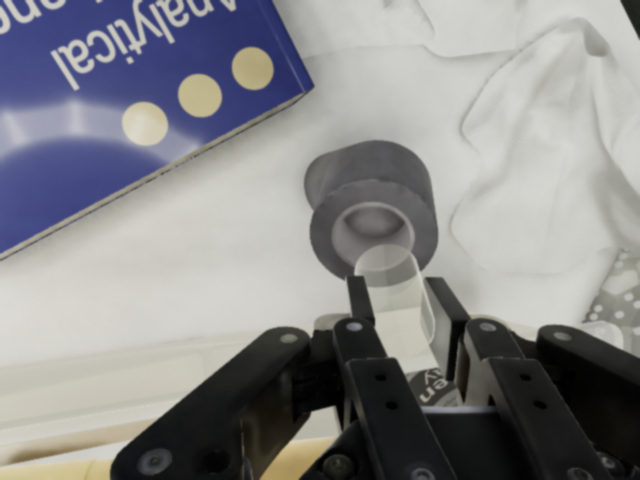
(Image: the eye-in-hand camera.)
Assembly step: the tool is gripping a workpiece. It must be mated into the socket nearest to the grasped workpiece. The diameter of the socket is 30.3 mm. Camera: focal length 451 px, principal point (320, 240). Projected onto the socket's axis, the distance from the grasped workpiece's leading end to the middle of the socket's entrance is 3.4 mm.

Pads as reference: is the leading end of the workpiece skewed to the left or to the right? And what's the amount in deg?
1 deg right
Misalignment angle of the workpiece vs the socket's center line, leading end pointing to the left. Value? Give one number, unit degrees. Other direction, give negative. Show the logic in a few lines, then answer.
Leading end at (386, 271)
30 mm back along its center line: (396, 318)
If it were straight, that would be at (384, 320)
The difference has a component of 12.1 px to the right
At about 2.8 px/mm, that's 12.1 / 2.8 = 4.3 mm
Its back end leans asin(4.3 / 30) = 8° that way, so its leading end points to the left
Answer: 8
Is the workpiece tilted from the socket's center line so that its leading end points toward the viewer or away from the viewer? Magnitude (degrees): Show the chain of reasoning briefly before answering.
If it were straight, the workpiece would be seen about 37° from end-on
It's seen about 35° from end-on
Its back end leans 37 - 35 = 2° toward the viewer, so its leading end points away from the viewer
Answer: 2 deg away
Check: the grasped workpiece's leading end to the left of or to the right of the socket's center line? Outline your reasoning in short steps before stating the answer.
Leading end at (386, 271), socket at (372, 238)
Gap along the axis ≈ 3.4 mm
Pushed straight in, it lands at (386, 266)
Its miss has a component of 15.2 px to the right
Scale that way ≈ 2.42 px/mm
Offset = 15.2 / 2.42 = 6.3 mm
Answer: Right
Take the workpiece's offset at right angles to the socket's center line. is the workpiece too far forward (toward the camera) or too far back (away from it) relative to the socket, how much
too far back, 13.8 mm
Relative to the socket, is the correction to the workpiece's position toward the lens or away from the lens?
Toward the lens
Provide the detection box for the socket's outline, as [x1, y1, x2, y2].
[335, 205, 410, 267]
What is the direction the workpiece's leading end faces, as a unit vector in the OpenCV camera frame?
[0.00, -0.50, 0.86]
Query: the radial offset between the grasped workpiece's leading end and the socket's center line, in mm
15.2
